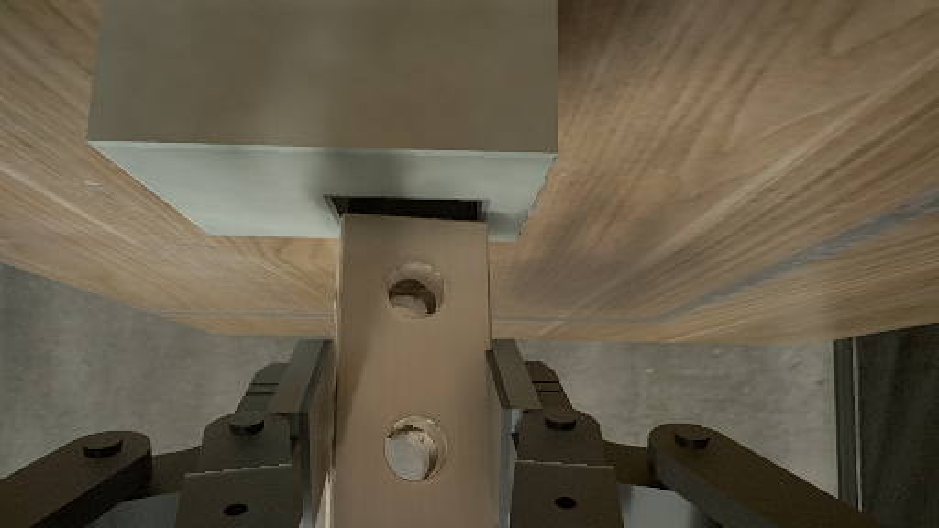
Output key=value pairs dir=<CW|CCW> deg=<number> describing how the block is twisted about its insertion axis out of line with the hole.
dir=CW deg=9.2
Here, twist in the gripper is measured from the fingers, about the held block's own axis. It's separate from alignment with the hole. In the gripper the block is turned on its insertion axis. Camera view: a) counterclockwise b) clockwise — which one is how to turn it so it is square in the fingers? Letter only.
a
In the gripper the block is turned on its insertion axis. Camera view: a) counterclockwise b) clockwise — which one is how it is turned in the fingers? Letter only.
b
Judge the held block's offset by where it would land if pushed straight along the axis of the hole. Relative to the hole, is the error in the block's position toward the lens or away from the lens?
Away from the lens
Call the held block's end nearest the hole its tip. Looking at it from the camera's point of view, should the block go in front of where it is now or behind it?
front
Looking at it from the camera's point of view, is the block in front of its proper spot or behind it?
behind
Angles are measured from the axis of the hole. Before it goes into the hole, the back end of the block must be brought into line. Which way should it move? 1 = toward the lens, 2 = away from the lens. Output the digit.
2
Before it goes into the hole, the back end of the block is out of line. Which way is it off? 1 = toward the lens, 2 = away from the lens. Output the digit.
1
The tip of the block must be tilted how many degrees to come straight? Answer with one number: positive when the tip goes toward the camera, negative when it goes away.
+9.7°
